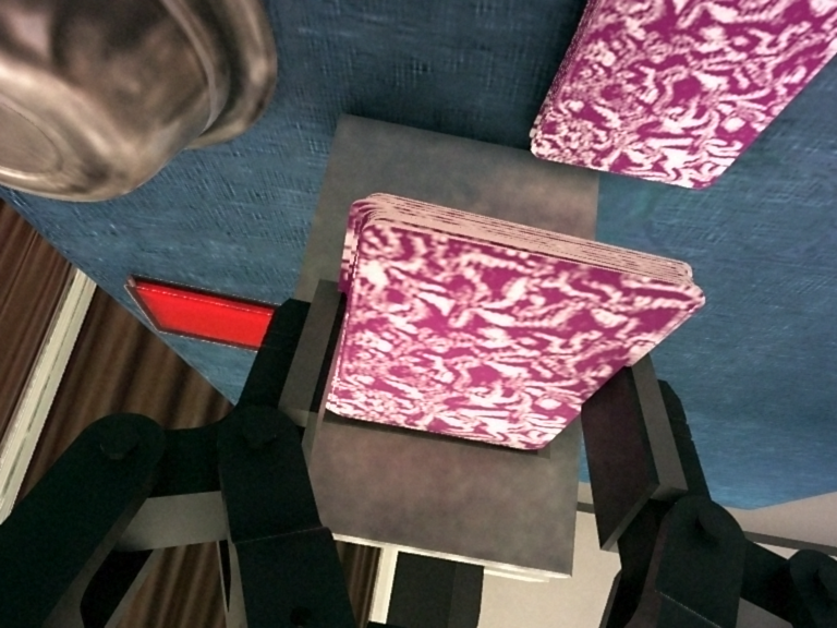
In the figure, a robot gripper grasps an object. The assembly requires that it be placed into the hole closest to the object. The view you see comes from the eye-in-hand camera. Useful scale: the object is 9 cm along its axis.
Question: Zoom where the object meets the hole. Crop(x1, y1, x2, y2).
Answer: crop(220, 130, 640, 550)
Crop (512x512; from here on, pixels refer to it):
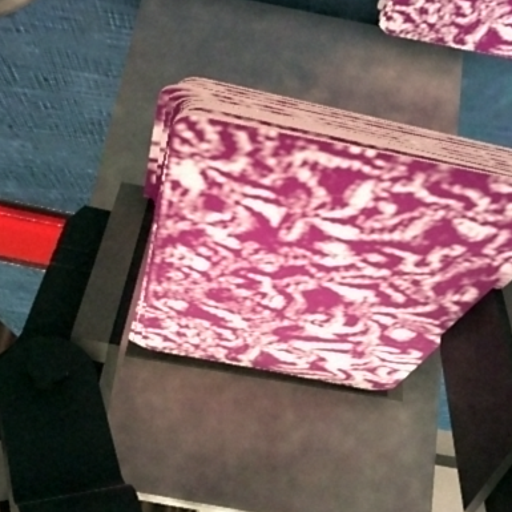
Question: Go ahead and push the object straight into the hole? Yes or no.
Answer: No. Tilt the object's rear end 4 deg left and 8 deg down in the image, pivoting on its leading end. Then push it straight in.
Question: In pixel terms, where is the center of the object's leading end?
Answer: (254, 357)
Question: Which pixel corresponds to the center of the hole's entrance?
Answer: (252, 356)
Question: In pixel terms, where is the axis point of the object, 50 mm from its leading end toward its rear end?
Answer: (311, 262)
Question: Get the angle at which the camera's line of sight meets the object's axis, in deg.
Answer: 22 deg
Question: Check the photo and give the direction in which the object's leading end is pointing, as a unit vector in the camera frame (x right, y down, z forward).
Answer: [-0.18, 0.47, 0.86]
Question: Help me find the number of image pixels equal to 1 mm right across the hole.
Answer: 4.3
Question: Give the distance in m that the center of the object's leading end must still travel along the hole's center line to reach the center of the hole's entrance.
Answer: Hard to tell when looking along the axis: about 0.0000 to 0.0160 m. A side view would help.
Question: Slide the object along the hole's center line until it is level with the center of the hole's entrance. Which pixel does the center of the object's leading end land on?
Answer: (254, 358)
